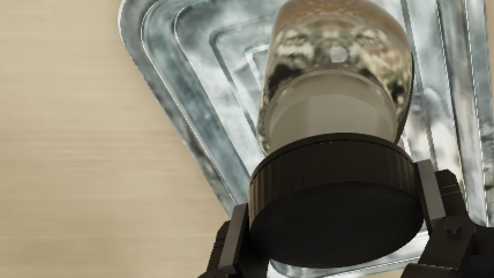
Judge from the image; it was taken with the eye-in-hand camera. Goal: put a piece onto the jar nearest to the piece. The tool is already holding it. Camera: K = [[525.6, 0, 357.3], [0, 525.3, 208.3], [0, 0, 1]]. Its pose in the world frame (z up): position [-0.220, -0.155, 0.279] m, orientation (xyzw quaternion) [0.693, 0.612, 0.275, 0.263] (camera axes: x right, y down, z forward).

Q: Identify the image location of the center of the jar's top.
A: x=332, y=147
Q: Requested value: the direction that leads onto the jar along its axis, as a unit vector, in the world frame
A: [0.00, 0.00, -1.00]
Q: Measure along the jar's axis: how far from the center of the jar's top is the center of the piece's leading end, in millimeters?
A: 39.9 mm
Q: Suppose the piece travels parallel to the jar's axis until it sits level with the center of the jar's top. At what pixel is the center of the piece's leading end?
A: x=331, y=124
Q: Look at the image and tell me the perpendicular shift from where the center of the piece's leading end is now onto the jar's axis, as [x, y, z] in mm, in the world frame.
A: [12.3, -1.3, 0.0]
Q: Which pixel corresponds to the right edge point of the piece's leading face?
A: x=415, y=178
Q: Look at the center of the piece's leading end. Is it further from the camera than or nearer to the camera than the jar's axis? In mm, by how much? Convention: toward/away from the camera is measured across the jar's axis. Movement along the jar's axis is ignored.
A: Nearer, 12.4 mm
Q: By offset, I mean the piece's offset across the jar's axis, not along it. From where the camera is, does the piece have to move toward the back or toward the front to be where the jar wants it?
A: back
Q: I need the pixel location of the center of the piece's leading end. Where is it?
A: x=333, y=186
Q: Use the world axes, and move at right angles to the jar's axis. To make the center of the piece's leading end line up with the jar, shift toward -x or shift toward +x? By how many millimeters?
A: +x, 12.3 mm
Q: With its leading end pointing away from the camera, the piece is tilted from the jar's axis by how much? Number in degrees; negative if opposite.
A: -14.0
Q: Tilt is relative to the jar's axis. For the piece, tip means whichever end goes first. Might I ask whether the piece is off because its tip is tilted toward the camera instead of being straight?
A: Yes
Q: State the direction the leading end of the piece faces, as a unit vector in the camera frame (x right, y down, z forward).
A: [-0.13, -0.85, 0.52]
